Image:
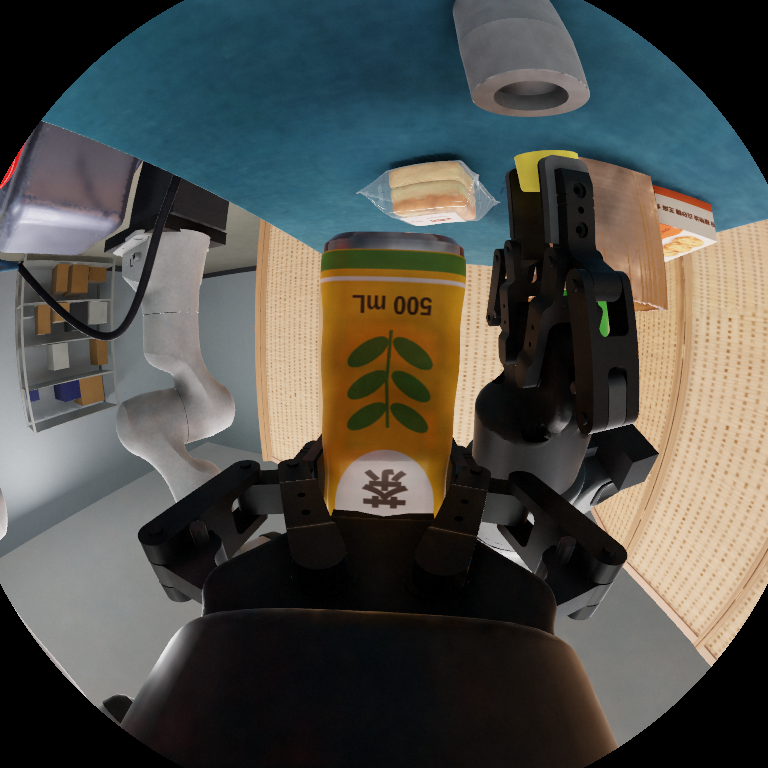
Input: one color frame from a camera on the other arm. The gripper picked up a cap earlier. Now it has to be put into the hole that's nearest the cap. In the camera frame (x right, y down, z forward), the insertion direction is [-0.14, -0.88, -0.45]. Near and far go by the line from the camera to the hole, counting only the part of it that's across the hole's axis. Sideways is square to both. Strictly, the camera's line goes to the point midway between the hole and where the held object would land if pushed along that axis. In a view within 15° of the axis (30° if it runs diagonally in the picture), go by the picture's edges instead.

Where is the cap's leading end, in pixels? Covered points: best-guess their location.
x=545, y=155
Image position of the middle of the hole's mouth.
x=531, y=97
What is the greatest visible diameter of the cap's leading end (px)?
64 px
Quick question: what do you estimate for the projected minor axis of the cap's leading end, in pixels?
10 px
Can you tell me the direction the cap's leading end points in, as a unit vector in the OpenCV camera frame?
[-0.23, -0.84, -0.49]
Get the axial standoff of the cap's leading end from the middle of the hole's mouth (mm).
32 mm
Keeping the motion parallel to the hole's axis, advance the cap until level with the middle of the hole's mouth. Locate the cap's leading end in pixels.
x=534, y=97
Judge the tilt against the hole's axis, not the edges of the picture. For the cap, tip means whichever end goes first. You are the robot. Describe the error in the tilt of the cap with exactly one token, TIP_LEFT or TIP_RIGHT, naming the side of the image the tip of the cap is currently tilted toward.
TIP_LEFT
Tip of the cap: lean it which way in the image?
Right
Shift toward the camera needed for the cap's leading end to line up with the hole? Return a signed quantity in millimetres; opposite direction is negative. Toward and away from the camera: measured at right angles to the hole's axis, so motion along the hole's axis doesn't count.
1
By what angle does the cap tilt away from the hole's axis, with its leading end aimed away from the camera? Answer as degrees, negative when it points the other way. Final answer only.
-5.7
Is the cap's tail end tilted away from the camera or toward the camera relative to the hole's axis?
Away
